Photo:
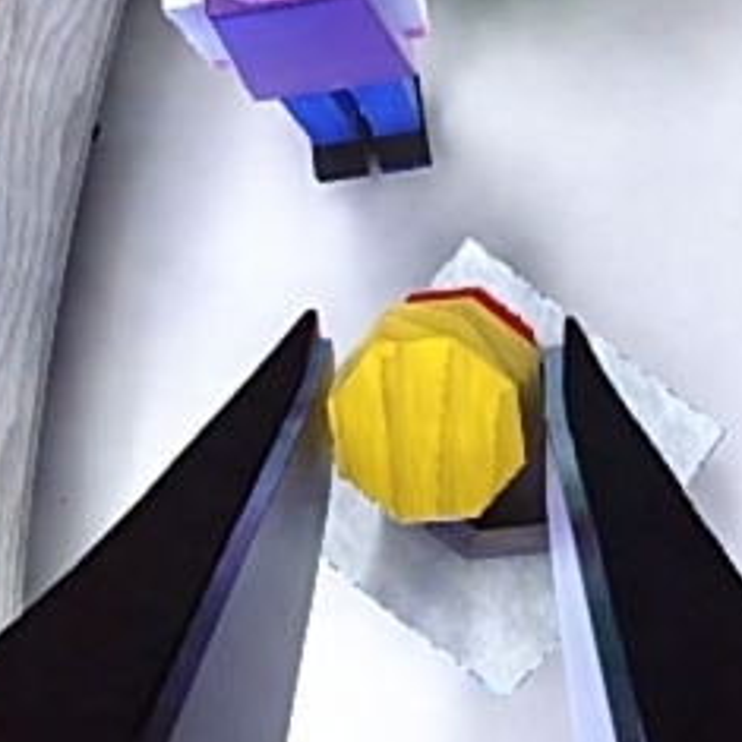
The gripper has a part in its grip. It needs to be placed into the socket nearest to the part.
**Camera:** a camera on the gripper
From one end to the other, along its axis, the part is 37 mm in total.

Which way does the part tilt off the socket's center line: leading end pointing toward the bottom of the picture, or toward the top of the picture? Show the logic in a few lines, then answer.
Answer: Leading end at [457, 366]
30 mm back along its center line: [433, 416]
If it were straight, that would be at [434, 358]
The difference has a component of 58.2 px toward the bottom of the picture
At about 9.64 px/mm, that's 58.2 / 9.64 = 6.0 mm
Its rear end leans asin(6.0 / 30) = 12° that way, so its leading end points toward the top of the picture
Answer: Up
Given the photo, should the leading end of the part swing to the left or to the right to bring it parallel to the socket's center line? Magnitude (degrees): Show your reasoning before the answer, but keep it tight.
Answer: Leading end at [457, 366]
30 mm back along its center line: [433, 416]
If it were straight, that would be at [434, 358]
The difference has a component of 0.1 px to the left
At about 9.85 px/mm, that's 0.1 / 9.85 = 0.0 mm
Its rear end leans asin(0.0 / 30) = 0° that way
Answer: 0°
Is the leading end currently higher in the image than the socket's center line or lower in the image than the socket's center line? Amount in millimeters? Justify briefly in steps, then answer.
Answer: Leading end at [457, 366], socket at [500, 450]
Gap along the axis ≈ 4.8 mm
Pushed straight in, it lands at [459, 367]
Its miss has a component of 82.7 px toward the top of the picture
Scale that way ≈ 7.18 px/mm
Offset = 82.7 / 7.18 = 11.5 mm
Answer: Higher, 11.5 mm
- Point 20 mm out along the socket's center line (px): [494, 461]
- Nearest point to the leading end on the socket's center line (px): [498, 453]
